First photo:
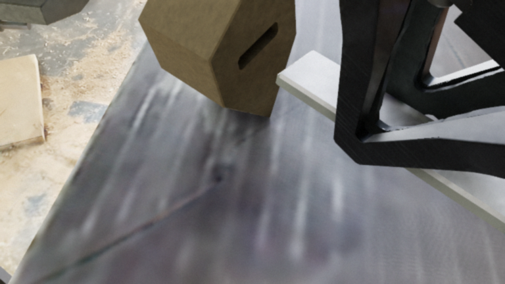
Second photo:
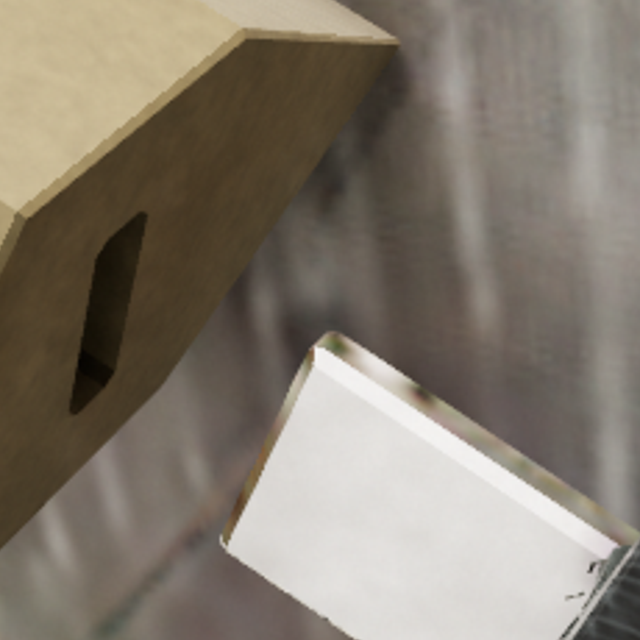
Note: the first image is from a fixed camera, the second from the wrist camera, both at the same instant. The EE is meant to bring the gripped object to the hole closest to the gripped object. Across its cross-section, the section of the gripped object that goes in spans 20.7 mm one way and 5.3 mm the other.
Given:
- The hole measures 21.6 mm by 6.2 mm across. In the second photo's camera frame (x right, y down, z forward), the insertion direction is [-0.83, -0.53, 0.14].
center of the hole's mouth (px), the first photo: (258, 45)
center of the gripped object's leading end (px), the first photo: (293, 64)
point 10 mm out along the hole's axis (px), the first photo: (281, 57)
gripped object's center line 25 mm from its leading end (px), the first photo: (354, 105)
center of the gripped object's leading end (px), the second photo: (265, 432)
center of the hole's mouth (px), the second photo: (106, 318)
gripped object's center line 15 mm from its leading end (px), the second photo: (431, 543)
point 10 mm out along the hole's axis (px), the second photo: (212, 389)
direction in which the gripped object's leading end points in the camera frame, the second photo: [-0.83, -0.55, 0.06]
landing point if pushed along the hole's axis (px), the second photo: (102, 325)
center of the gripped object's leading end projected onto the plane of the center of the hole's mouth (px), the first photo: (257, 45)
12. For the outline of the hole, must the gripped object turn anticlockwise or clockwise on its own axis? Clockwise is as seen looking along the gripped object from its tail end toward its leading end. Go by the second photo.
anticlockwise
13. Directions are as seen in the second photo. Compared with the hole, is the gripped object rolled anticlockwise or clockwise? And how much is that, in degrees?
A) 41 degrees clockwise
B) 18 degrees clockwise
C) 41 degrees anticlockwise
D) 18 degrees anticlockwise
B
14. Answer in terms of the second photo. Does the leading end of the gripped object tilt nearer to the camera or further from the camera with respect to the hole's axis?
nearer
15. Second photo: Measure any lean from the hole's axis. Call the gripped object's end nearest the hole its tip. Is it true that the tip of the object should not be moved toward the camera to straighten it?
Yes
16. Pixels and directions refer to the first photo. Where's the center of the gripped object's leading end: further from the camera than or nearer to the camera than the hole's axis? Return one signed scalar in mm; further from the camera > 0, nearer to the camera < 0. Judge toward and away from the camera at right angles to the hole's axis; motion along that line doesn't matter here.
-0.5
